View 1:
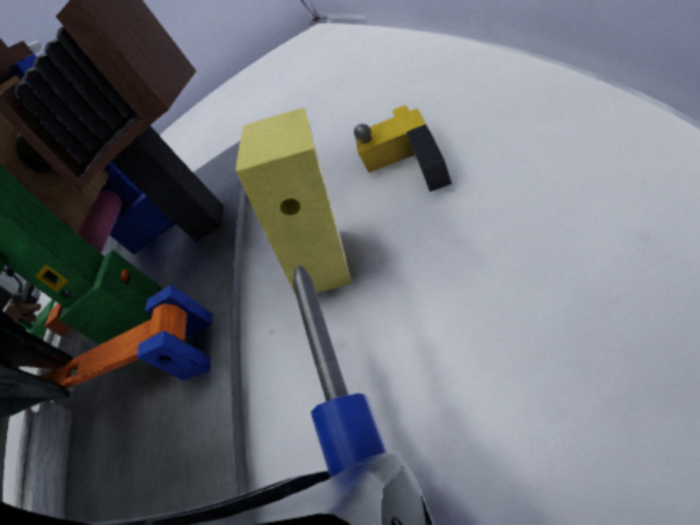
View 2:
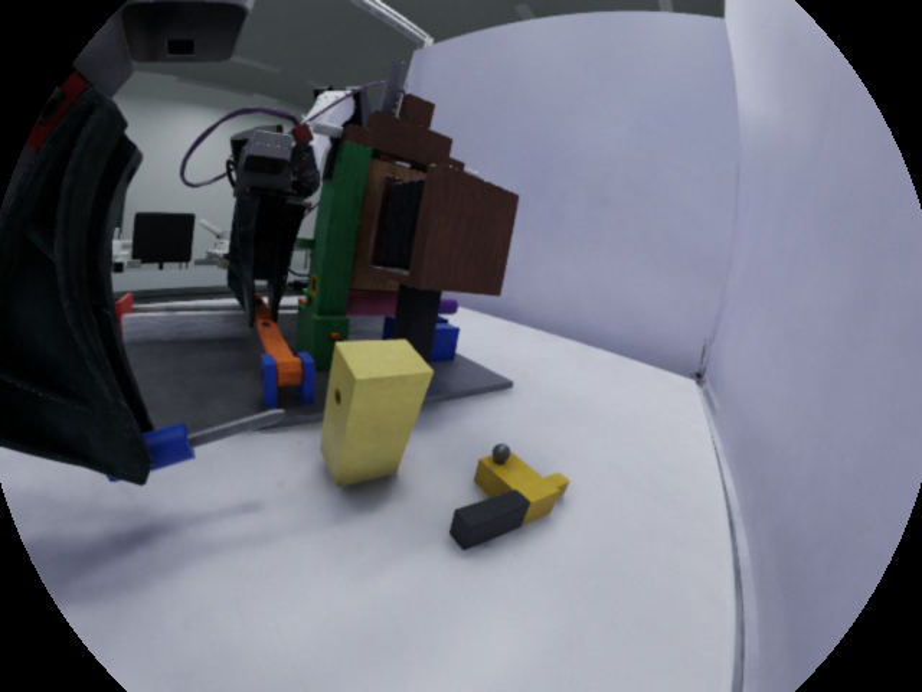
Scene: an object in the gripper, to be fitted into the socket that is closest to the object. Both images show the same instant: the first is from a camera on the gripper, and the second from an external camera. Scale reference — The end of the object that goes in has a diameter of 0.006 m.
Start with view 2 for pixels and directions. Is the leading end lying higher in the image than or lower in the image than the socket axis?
Lower
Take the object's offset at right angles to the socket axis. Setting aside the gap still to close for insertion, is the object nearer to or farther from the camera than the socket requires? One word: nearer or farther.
farther
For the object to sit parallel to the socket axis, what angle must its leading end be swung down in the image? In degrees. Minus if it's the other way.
10
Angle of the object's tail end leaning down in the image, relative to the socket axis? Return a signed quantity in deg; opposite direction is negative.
10
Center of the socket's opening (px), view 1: [290, 207]
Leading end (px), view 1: [298, 268]
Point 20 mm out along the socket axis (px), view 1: [294, 247]
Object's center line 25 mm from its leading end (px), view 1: [319, 340]
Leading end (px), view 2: [284, 412]
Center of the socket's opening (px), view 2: [337, 396]
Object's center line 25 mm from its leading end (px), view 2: [229, 429]
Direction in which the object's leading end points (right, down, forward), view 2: [0.73, -0.21, 0.65]
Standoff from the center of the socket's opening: 23.3 mm
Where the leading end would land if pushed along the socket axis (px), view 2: [335, 406]
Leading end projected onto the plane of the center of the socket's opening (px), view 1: [293, 220]
